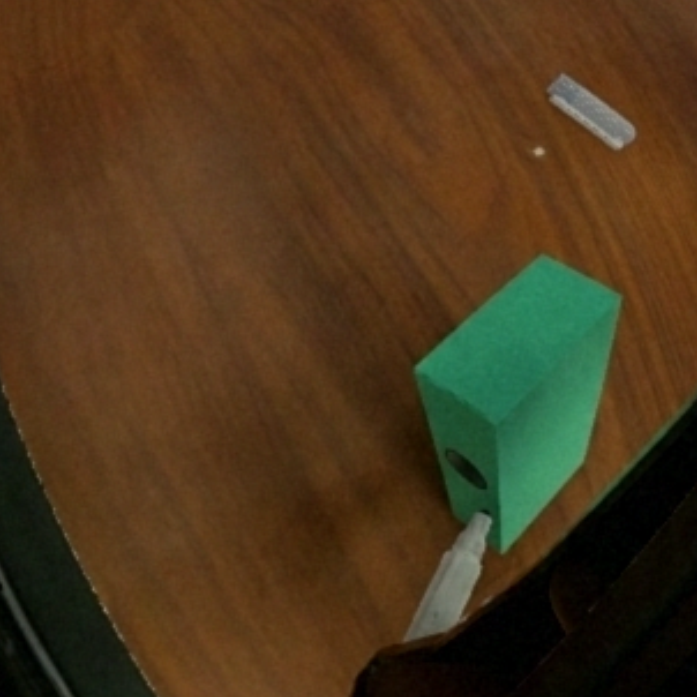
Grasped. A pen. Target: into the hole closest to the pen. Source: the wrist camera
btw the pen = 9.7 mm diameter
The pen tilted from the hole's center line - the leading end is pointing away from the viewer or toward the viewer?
Away
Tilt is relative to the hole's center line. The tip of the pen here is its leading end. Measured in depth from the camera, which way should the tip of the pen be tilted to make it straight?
Toward the camera
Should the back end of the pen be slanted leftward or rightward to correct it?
It should be slanted leftward.
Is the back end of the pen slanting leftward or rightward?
It slants rightward.
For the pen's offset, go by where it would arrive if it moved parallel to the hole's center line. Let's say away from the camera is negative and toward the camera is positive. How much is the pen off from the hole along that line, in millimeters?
-6.0 mm
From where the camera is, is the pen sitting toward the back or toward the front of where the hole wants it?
back
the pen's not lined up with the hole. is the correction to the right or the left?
to the left
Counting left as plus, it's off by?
-10.7 mm
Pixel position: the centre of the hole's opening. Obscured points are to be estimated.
[465, 469]
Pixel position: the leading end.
[486, 510]
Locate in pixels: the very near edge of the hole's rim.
[470, 463]
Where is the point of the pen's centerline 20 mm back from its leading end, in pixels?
[455, 577]
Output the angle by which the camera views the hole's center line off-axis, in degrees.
73.2
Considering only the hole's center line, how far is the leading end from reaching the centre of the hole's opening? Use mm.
2.4 mm
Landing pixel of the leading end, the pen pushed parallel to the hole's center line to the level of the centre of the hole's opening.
[492, 503]
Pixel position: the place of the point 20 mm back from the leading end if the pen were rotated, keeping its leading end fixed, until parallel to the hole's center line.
[434, 567]
